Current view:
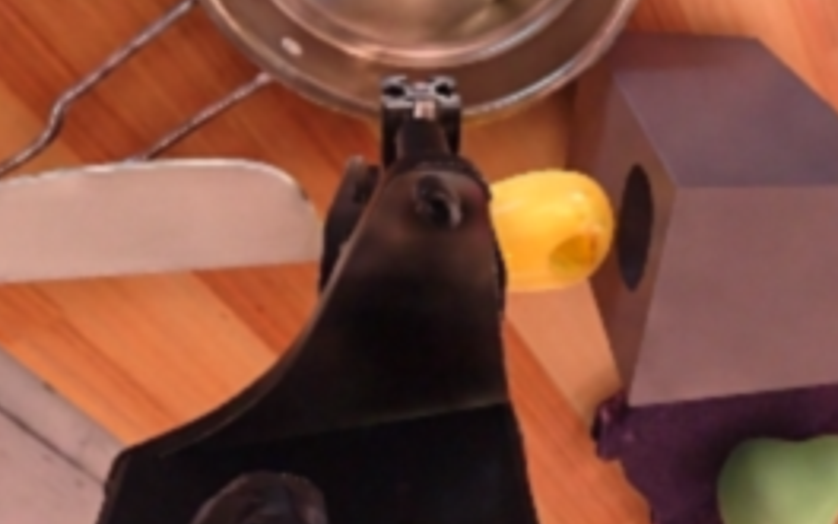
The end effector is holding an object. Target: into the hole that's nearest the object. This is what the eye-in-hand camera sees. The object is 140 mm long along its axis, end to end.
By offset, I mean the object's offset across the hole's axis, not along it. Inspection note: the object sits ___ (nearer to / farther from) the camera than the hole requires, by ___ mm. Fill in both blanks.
Farther from, 11.3 mm

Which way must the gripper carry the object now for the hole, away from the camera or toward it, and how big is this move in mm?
Toward the camera, 11.3 mm.

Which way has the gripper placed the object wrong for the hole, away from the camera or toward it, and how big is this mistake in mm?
Away from the camera, 11.3 mm.
